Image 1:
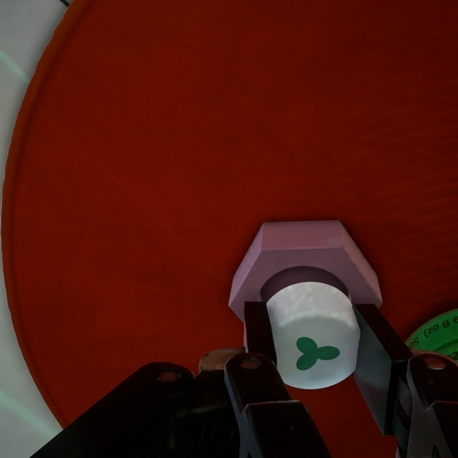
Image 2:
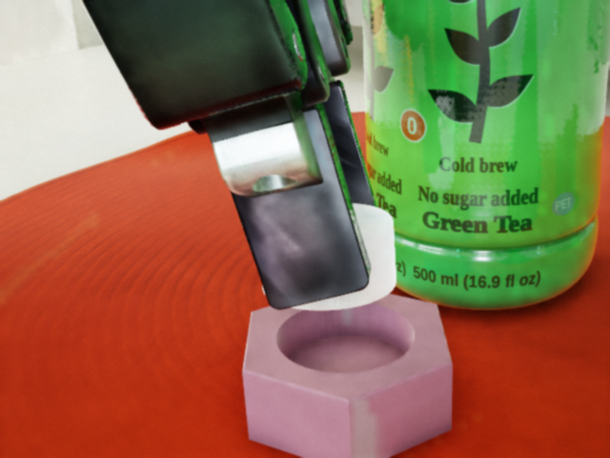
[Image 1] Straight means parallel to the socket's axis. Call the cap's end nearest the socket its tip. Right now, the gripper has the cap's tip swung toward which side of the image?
Left

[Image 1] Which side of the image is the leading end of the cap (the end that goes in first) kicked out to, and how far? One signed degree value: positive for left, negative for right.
7°

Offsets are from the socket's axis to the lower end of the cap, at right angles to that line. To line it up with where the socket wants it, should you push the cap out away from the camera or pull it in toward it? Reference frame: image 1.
Push out

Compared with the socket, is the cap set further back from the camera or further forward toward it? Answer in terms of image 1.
Further forward

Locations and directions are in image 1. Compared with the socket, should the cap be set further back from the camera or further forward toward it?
Further back

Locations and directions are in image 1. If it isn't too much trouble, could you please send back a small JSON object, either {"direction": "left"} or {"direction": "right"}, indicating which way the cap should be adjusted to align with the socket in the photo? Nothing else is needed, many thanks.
{"direction": "left"}
